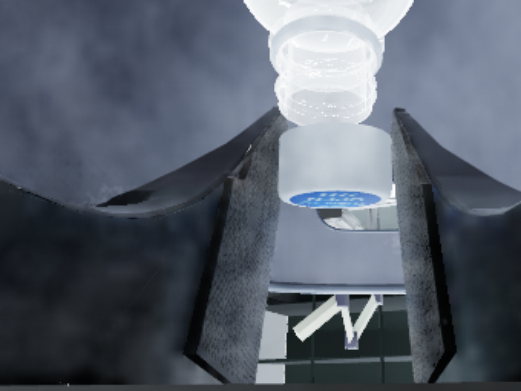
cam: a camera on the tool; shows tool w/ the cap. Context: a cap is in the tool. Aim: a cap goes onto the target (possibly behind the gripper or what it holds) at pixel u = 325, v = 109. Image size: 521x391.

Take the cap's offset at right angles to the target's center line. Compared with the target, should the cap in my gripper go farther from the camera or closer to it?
It should go closer to the camera.
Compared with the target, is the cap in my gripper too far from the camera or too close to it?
It's too far from the camera.
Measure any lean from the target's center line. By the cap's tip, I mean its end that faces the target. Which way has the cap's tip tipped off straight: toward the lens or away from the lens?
Toward the lens, by 8°.
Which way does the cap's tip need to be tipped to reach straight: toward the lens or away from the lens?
Away from the lens, by 8°.
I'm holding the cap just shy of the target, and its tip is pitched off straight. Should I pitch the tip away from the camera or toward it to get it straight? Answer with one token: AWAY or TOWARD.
AWAY
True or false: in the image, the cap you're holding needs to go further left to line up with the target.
True
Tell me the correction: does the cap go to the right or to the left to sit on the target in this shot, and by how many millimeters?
To the left, 3 millimeters
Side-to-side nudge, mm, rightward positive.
-3 mm
